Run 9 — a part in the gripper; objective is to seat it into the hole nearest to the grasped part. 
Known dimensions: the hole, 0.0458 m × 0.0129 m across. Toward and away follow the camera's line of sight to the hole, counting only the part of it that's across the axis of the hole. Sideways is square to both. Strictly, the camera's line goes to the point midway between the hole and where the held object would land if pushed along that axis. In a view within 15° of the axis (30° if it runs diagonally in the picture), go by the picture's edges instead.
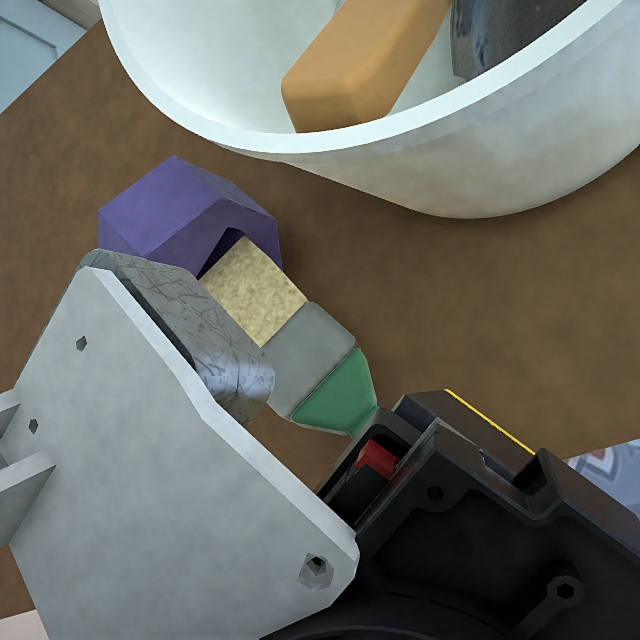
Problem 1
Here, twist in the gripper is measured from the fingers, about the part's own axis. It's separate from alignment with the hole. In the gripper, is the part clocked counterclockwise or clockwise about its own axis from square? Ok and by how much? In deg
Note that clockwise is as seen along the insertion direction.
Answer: 22° clockwise
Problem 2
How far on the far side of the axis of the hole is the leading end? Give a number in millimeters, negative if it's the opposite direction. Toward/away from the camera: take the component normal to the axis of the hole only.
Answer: -0.6
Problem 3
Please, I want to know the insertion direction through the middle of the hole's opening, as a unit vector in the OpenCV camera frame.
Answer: [-0.66, -0.61, 0.45]
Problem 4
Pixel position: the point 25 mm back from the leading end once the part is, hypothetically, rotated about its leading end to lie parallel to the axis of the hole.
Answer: [245, 308]
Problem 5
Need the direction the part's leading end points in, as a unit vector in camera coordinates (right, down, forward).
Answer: [-0.67, -0.59, 0.45]
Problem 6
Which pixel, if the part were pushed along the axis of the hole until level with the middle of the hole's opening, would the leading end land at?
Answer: [209, 272]
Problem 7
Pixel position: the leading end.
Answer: [210, 273]
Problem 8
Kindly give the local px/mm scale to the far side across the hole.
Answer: 1.4
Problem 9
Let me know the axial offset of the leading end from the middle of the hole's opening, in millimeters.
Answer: 0.5
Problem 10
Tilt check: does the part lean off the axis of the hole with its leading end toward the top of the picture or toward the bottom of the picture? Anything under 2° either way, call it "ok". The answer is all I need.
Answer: ok
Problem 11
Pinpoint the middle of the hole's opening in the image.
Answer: [210, 273]
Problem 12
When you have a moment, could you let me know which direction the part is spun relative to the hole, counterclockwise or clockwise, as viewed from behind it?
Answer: Clockwise
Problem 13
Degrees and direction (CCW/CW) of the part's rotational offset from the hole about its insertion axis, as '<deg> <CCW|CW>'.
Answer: 21 CW
